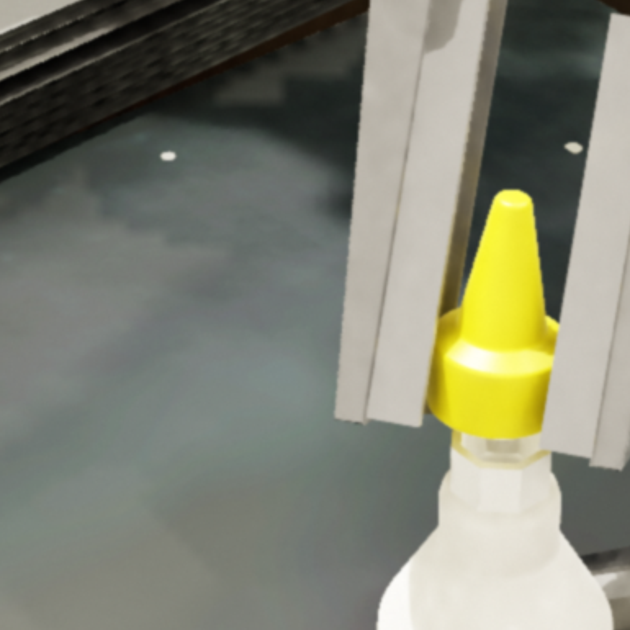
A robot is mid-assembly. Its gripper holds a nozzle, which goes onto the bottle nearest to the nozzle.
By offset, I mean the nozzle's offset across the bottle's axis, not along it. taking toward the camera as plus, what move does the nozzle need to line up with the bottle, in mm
+3 mm
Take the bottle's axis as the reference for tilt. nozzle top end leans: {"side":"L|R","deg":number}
{"side":"R","deg":3}
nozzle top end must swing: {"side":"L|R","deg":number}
{"side":"L","deg":3}
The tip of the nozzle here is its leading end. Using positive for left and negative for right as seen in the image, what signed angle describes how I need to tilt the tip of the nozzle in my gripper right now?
-3°
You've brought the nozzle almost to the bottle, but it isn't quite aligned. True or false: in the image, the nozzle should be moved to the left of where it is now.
False
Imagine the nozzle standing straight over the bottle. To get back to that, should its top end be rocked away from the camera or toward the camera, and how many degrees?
Toward the camera, 7 degrees.
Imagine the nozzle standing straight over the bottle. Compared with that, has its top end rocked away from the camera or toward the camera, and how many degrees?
Away from the camera, 7 degrees.
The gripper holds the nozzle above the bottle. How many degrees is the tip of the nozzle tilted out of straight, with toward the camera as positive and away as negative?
+7°
